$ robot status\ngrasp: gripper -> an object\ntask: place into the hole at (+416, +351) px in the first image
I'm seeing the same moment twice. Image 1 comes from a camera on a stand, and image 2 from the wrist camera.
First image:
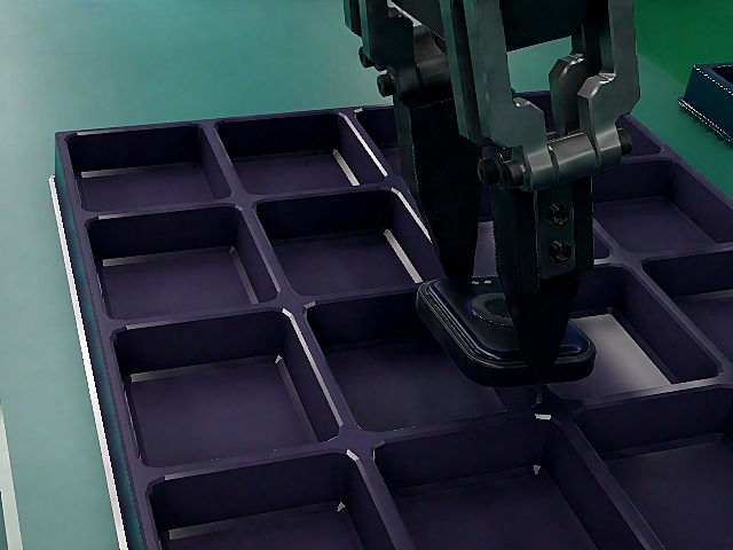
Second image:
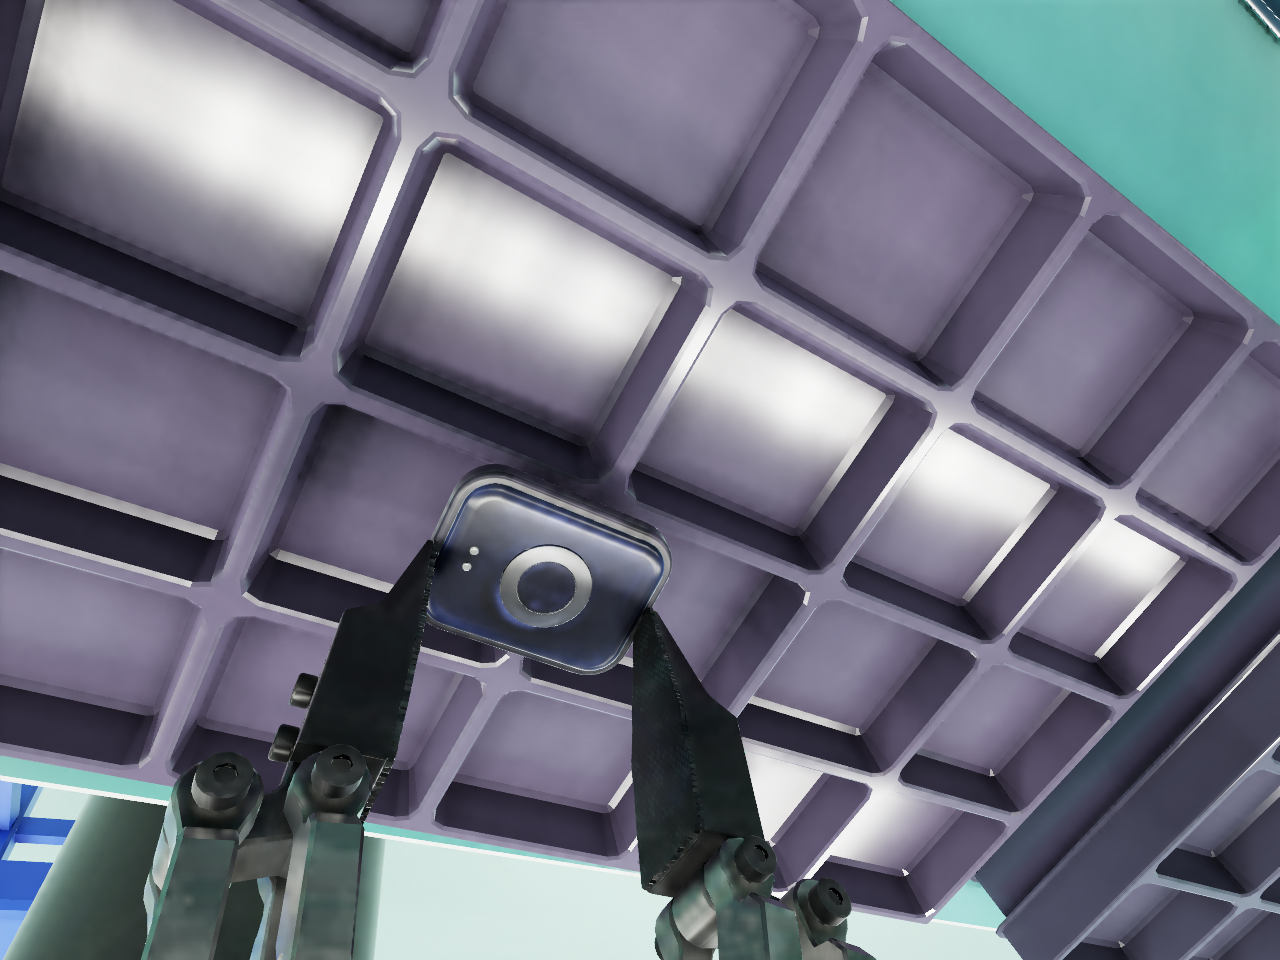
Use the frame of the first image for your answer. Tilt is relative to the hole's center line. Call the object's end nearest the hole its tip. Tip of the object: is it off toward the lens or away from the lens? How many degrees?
Toward the lens, 6°
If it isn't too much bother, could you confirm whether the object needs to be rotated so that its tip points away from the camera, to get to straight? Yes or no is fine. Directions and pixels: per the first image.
Yes
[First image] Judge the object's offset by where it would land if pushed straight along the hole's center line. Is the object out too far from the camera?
No
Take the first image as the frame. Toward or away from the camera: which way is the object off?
Toward the camera
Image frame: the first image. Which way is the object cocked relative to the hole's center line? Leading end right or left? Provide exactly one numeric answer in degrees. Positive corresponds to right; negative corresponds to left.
-2
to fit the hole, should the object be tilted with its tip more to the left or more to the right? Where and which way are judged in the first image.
right
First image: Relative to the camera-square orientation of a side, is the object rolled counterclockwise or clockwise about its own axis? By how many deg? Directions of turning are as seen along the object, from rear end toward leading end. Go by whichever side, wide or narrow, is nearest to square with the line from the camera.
Counterclockwise, 29 degrees
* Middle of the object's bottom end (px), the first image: [500, 340]
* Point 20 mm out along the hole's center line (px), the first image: [420, 295]
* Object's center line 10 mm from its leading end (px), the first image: [506, 310]
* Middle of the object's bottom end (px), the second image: [543, 565]
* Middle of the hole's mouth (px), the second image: [419, 549]
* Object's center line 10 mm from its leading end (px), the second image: [546, 586]
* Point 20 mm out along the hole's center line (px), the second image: [415, 597]
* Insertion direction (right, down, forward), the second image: [-0.21, -0.45, 0.87]
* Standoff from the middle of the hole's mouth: 1.70 cm
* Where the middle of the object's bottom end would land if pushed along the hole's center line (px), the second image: [536, 528]
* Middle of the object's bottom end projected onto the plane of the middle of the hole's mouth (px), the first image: [495, 388]
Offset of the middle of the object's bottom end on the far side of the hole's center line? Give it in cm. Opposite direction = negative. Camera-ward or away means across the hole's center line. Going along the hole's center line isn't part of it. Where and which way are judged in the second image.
-0.40
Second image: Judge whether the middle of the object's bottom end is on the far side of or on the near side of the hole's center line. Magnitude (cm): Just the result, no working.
Near side, 0.40 cm
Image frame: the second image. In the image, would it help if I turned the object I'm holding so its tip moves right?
No
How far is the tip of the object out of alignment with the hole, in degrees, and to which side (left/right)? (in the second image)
2 degrees, right
